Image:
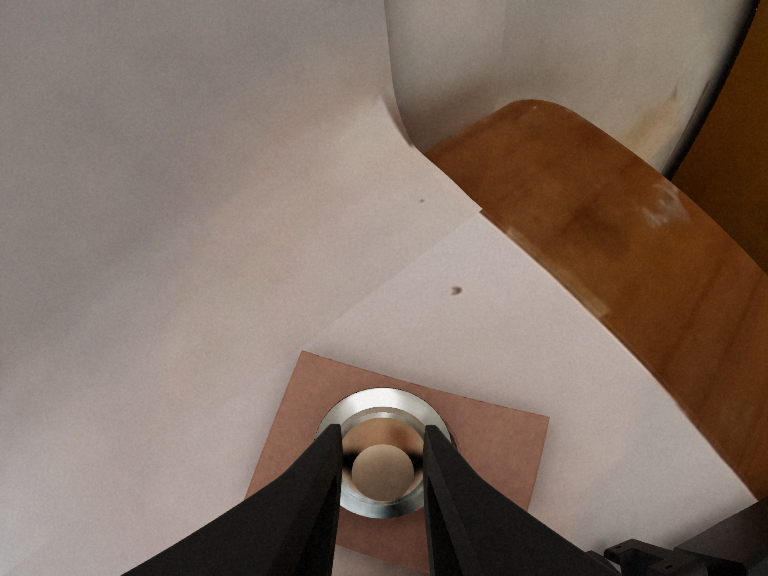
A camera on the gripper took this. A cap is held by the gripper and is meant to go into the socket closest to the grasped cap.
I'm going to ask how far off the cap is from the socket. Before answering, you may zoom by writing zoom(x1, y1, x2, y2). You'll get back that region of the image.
zoom(270, 340, 500, 570)
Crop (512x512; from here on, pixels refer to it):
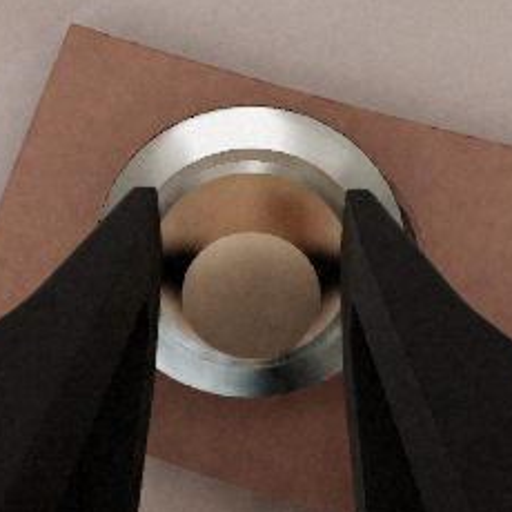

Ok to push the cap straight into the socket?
No. Tilt the cap's rear end 6° left and 19° up in the image, pivoting on its lower end. Move the cap 6.3 mm right. Then push it straight in.
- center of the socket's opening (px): (303, 263)
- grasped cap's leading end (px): (250, 254)
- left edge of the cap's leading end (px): (97, 255)
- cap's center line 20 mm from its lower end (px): (251, 296)
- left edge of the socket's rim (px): (181, 263)
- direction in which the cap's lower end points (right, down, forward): [-0.01, 0.16, 0.99]
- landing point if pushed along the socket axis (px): (270, 266)
